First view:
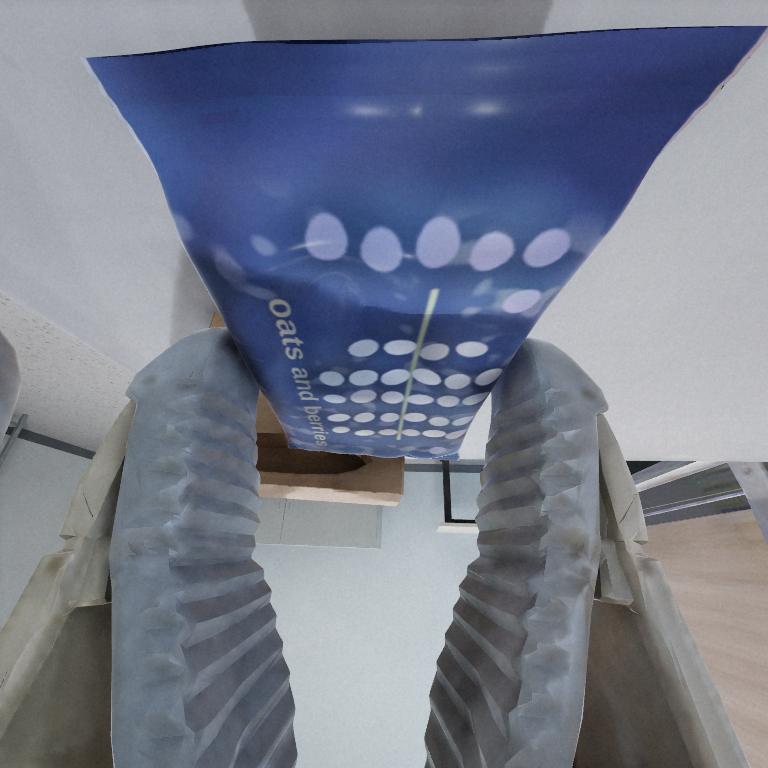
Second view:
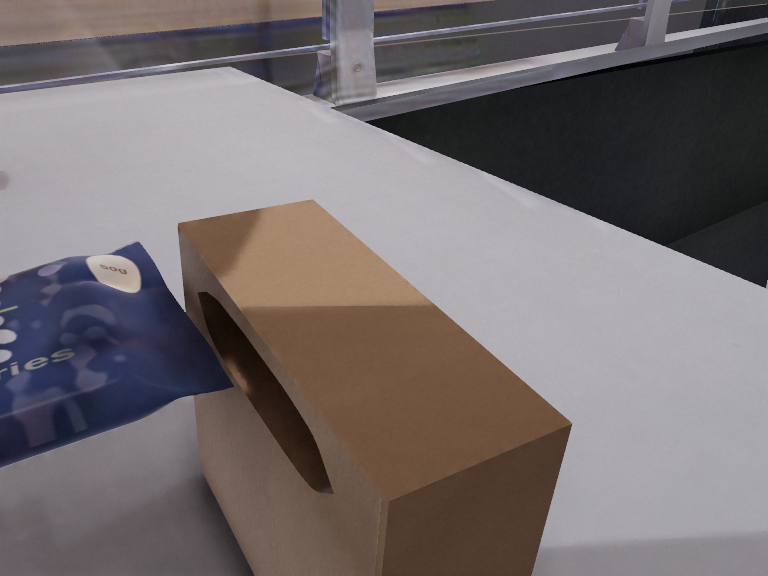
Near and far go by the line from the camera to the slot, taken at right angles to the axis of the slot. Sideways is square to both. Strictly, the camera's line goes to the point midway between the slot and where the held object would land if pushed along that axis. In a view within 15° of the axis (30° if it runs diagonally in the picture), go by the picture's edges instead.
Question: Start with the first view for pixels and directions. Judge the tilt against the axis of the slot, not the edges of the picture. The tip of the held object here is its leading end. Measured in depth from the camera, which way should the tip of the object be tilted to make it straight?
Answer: Away from the camera

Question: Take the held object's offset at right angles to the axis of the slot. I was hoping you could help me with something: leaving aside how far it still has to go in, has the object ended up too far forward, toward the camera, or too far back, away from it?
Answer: forward

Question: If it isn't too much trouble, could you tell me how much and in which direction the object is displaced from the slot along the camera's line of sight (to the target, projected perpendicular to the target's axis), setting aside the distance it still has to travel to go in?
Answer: 14.0 mm toward the camera

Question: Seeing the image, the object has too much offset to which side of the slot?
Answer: The right
